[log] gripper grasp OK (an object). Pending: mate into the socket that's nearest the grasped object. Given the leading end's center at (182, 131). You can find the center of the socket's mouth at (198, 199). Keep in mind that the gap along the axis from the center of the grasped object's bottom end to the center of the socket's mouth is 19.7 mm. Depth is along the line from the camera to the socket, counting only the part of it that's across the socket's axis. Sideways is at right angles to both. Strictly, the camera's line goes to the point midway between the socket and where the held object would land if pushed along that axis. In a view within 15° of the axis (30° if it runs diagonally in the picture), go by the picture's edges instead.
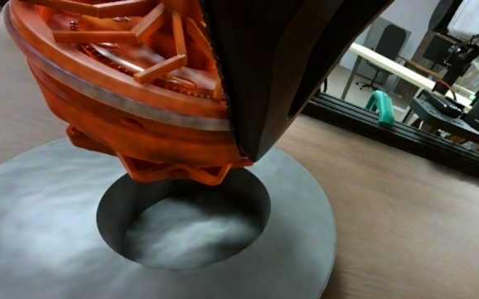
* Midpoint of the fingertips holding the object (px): (186, 96)
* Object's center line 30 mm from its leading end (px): (183, 21)
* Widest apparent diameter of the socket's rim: 175 px
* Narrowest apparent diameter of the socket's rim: 112 px
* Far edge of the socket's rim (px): (192, 155)
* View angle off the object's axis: 54 degrees
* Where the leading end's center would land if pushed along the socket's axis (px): (188, 176)

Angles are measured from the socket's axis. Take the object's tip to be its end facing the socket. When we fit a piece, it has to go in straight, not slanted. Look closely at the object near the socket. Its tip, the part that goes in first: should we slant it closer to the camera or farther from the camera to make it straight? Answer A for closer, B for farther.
A

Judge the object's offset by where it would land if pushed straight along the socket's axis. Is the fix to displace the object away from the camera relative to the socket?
No

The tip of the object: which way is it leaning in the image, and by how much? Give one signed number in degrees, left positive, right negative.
6°

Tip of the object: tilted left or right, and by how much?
Left by 6°
